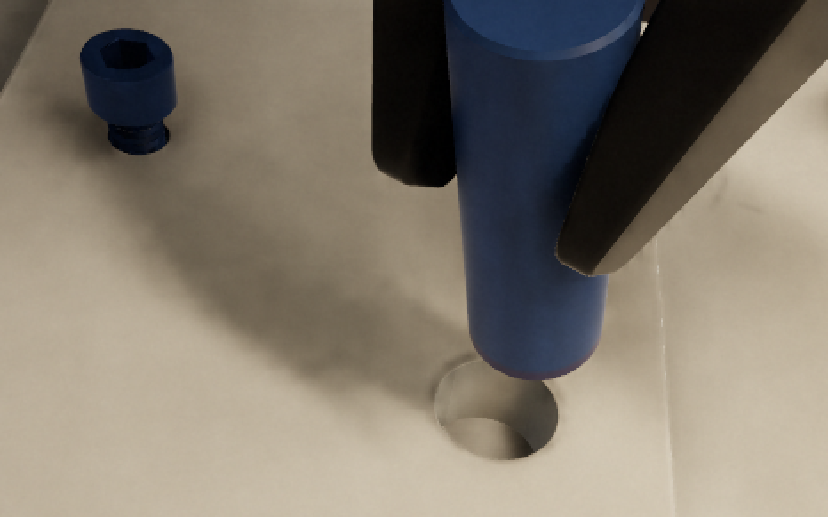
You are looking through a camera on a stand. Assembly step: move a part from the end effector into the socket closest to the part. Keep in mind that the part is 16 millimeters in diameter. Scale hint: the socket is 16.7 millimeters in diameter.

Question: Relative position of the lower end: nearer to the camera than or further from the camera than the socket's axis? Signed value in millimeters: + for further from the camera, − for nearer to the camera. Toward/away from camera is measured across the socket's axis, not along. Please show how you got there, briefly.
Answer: Lower end at (535, 324), socket at (496, 407)
Gap along the axis ≈ 19.3 mm
Pushed straight in, it lands at (507, 419)
Its miss has a component of 8.5 px nearer to the camera
Scale that way ≈ 5.83 px/mm
Offset = 8.5 / 5.83 = 1.5 mm
Final answer: -1.5

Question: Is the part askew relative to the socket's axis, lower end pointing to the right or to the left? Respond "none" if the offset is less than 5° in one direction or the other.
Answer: Right

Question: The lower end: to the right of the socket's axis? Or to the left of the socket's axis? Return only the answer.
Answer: Right

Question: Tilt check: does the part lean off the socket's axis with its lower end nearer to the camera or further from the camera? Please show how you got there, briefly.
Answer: If it were straight, the part would be seen about 43° from end-on
It's seen about 33° from end-on
Its top leans 43 - 33 = 10° nearer to the camera, so its lower end points further from the camera
Final answer: Further

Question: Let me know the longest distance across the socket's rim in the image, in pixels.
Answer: 124 px

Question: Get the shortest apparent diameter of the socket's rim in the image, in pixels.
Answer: 97 px

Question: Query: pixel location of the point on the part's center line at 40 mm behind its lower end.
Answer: (541, 70)

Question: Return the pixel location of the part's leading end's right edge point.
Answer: (601, 337)

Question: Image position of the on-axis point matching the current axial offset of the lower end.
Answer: (522, 312)
